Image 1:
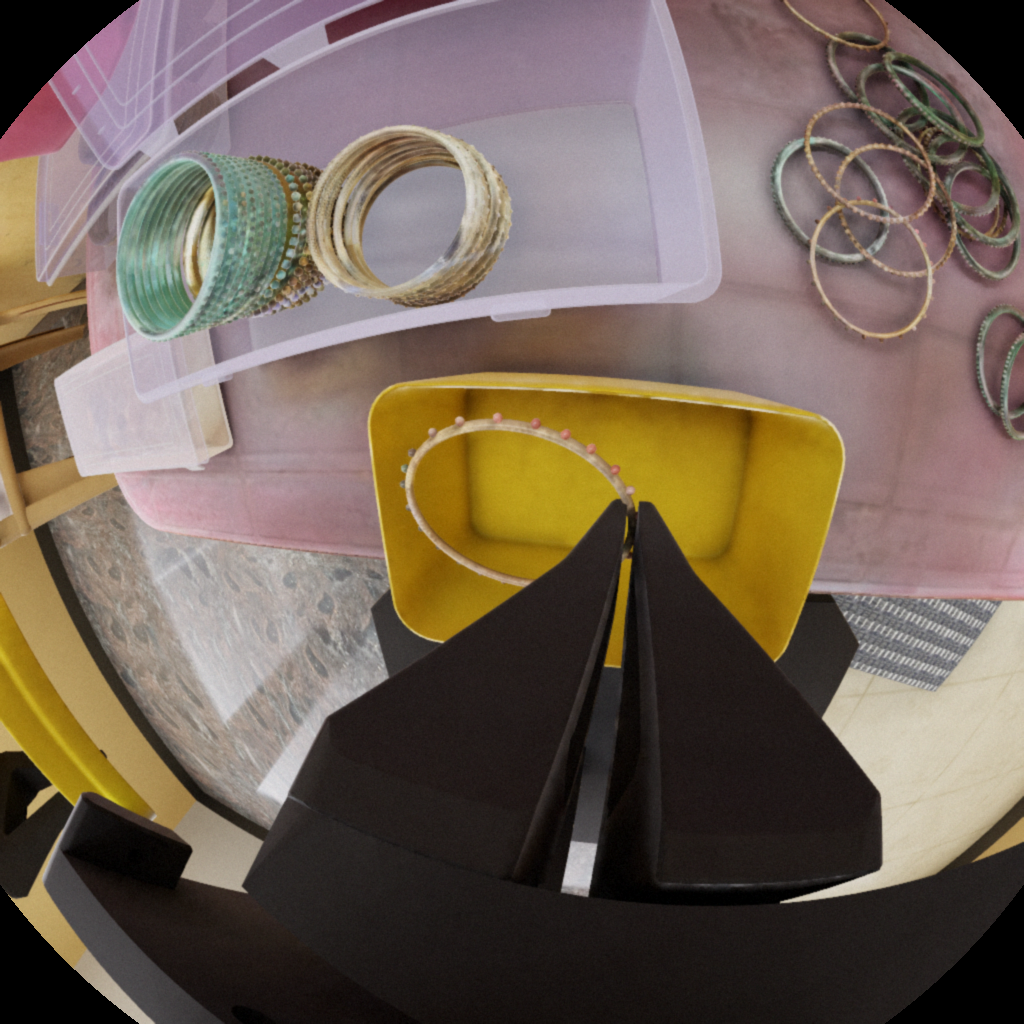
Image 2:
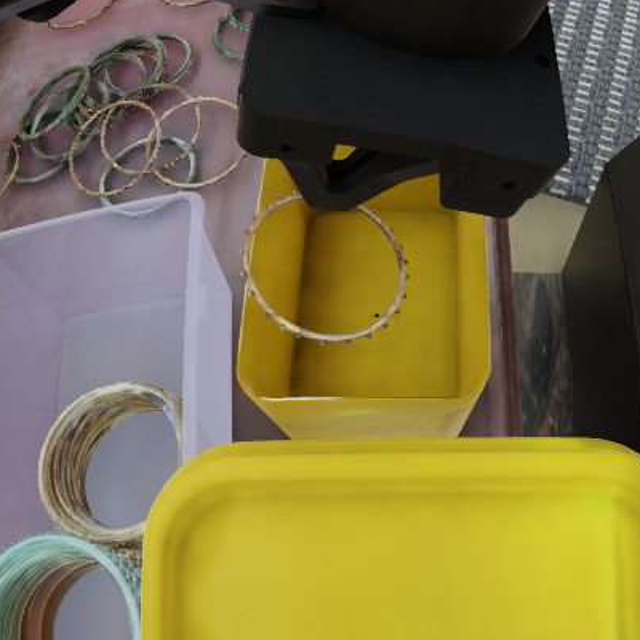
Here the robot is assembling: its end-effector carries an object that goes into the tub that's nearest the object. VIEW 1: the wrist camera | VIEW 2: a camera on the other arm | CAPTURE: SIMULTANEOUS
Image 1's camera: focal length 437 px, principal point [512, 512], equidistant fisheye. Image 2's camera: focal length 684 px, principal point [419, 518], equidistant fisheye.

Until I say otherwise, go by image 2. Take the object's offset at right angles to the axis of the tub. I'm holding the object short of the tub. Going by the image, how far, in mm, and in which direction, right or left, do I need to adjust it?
16 mm, right
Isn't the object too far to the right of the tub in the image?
No
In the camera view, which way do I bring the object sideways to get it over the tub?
To the right
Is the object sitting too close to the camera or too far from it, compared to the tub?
Too close
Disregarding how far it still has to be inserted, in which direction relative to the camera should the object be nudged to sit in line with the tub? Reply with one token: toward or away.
away
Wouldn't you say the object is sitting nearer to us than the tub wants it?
Yes
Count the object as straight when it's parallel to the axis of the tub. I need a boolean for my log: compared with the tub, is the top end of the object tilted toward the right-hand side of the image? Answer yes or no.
yes
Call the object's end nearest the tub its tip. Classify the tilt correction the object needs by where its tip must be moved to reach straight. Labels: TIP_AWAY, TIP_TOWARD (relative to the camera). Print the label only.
TIP_TOWARD
